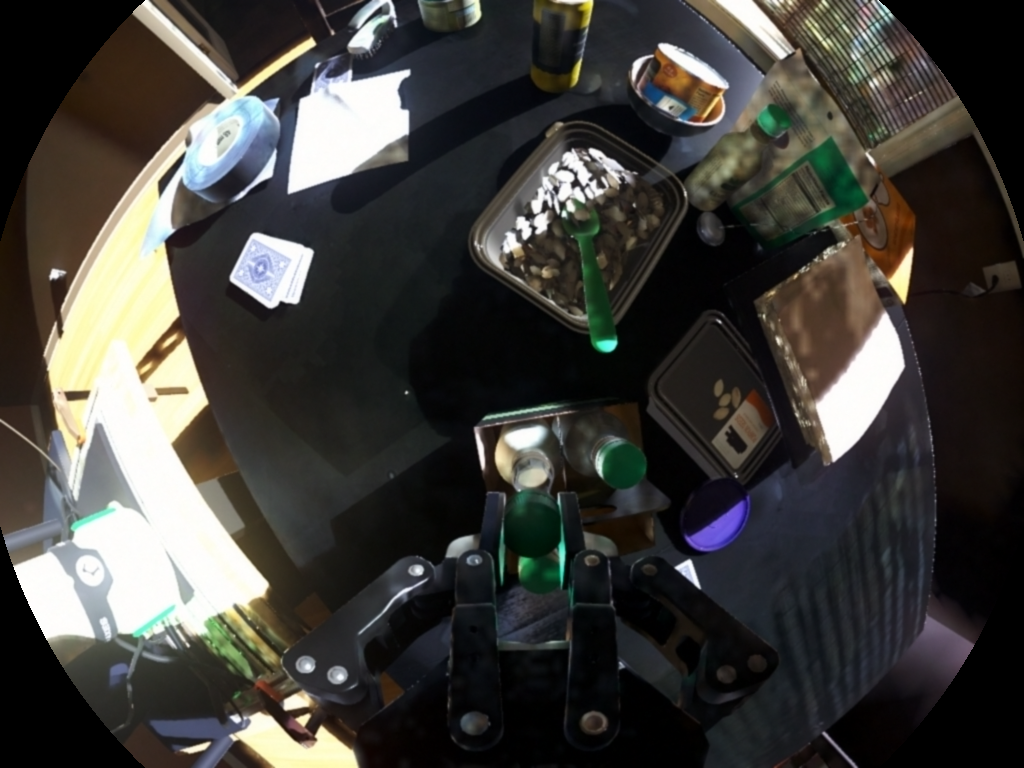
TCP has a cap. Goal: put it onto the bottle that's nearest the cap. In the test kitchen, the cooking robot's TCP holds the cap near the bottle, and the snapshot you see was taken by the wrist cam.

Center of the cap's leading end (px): (531, 514)
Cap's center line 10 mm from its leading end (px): (531, 524)
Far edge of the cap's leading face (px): (534, 539)
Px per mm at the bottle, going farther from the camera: 1.8
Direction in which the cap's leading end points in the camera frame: [0.04, -0.06, 1.00]
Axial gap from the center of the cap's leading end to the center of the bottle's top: 36.0 mm
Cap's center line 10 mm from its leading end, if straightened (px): (532, 523)
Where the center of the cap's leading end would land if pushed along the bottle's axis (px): (528, 490)
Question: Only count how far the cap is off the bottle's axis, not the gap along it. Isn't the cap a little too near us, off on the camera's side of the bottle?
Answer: No
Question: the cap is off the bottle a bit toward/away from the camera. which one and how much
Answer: away, 3.4 mm
